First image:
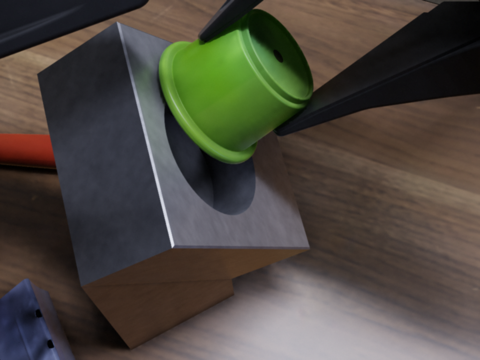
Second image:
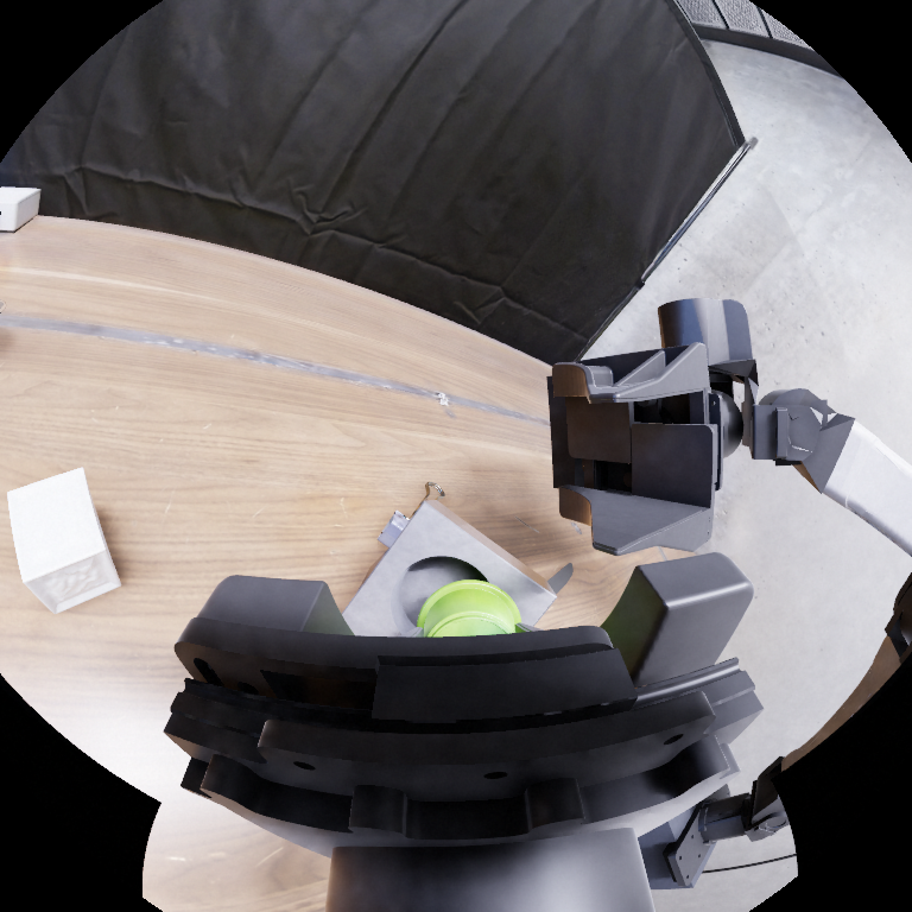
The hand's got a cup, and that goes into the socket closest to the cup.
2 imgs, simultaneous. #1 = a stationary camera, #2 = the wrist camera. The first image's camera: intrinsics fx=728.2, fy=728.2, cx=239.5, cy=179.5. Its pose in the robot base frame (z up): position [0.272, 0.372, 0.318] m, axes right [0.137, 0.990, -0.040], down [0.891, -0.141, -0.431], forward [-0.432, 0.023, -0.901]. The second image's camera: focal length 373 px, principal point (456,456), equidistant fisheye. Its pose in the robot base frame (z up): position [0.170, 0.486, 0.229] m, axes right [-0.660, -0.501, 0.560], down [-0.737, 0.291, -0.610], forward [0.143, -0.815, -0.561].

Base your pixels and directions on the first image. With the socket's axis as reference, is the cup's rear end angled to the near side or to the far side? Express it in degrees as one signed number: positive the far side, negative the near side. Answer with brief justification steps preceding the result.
Leading end at (207,103)
30 mm back along its center line: (269,61)
If it were straight, that would be at (273,68)
The difference has a component of 0.4 px to the near side
At about 1.14 px/mm, that's 0.4 / 1.14 = 0.4 mm
Its rear end leans asin(0.4 / 30) = 1° that way, so its leading end points to the far side
Answer: -1
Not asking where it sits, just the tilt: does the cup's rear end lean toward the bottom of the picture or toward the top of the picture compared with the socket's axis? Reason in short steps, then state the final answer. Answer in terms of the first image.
Leading end at (207,103)
30 mm back along its center line: (269,61)
If it were straight, that would be at (273,68)
The difference has a component of 7.7 px toward the top of the picture
At about 2.88 px/mm, that's 7.7 / 2.88 = 2.7 mm
Its rear end leans asin(2.7 / 30) = 5° that way, so its leading end points toward the bottom of the picture
Answer: Up
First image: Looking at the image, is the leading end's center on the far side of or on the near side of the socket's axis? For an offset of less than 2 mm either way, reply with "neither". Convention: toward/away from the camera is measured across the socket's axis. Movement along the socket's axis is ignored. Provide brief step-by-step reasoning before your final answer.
The first image: leading end at (207,103), socket at (212,147)
The second image: leading end at (469,628), socket at (442,607)
Let g be the gap along the axis, d the offset away from the first image's camera, and s the offset downward in the first image
s ≈ -15.2 mm
In the first image it looks 5.6 mm out along the axis: 0.86 g + 0.51 d + 0.02 s = 5.6
In the second image it looks 4.5 mm out along the axis: 0.32 g + 0.93 d + 0.16 s = 4.5
Solving: g = 3.1 mm, d = 6.4 mm
Answer: Far side
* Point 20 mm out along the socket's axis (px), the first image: (256,126)
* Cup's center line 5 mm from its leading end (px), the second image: (469,632)
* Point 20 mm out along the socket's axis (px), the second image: (436,620)
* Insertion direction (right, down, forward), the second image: [0.09, 0.11, 0.99]
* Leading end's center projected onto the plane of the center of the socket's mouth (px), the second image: (469,626)
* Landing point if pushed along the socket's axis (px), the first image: (201,107)
